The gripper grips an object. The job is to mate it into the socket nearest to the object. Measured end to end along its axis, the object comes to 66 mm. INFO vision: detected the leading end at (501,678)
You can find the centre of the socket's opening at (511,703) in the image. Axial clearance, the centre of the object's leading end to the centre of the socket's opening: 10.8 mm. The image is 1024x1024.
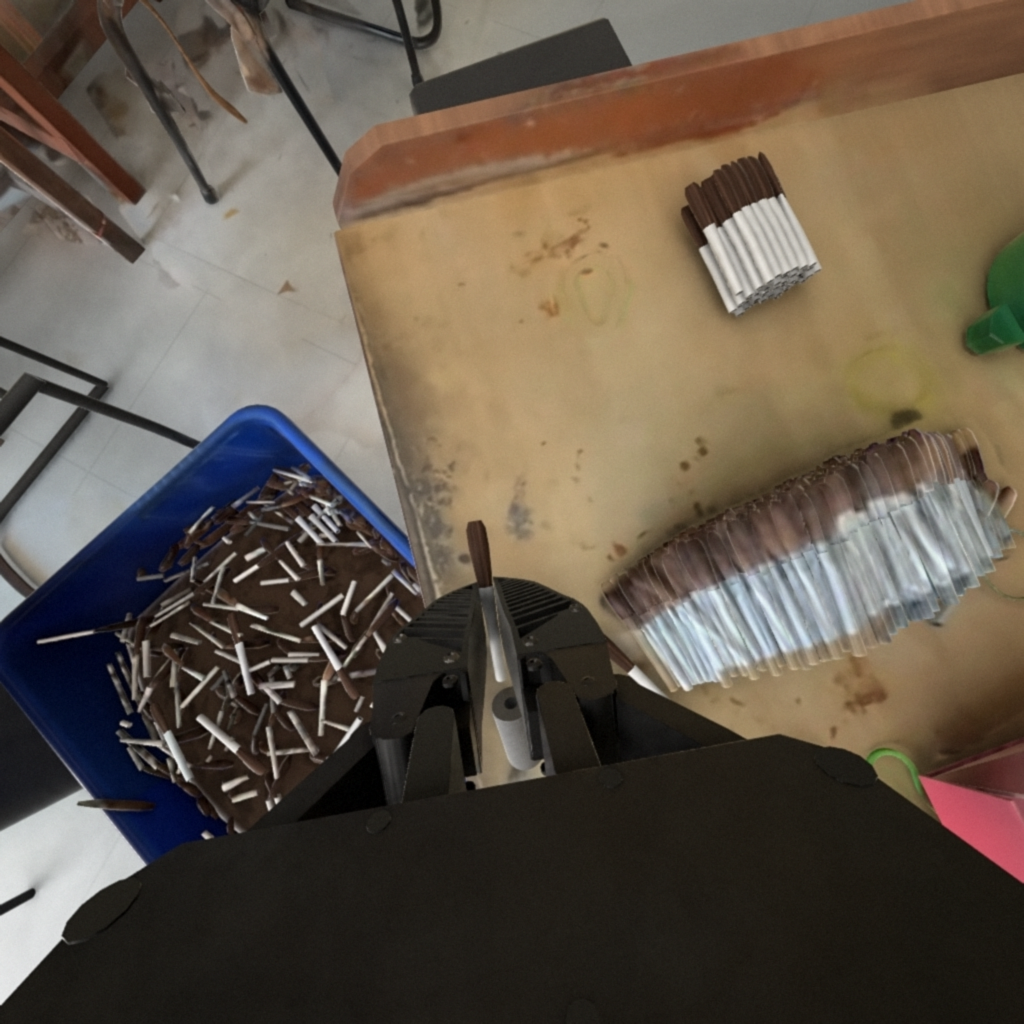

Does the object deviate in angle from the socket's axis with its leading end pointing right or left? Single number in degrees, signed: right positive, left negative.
-6
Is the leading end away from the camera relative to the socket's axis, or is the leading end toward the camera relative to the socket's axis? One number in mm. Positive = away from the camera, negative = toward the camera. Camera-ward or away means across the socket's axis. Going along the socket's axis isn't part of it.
3.7
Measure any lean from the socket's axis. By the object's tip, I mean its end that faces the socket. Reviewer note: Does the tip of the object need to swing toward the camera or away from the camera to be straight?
The tip needs to swing 13° away from the camera.
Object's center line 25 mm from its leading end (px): (491,621)
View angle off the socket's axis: 40°
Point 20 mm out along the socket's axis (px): (500,668)
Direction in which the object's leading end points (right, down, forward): [0.15, 0.97, 0.20]
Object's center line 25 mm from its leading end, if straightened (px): (487,631)
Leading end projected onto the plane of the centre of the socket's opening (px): (507,696)
